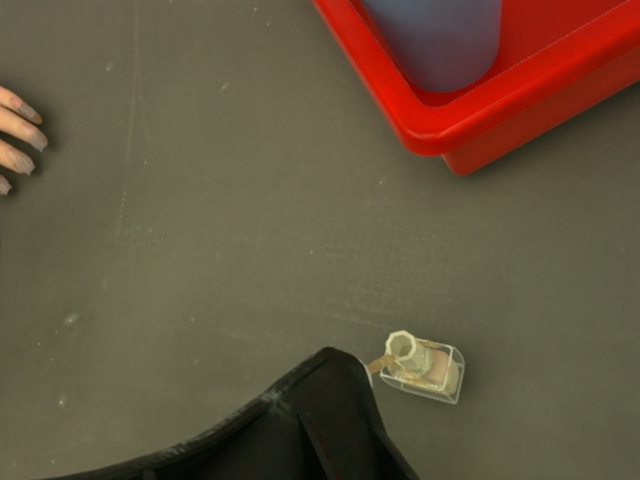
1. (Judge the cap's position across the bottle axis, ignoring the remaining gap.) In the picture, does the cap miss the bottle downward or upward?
It misses downward in the picture.

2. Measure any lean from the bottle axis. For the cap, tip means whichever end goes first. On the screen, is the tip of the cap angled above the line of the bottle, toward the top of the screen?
Yes

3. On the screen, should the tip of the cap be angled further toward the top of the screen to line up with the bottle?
No

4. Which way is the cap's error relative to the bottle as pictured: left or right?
Left

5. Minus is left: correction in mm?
2.6 mm

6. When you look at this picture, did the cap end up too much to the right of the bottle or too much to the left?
left

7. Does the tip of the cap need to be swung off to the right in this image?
No.
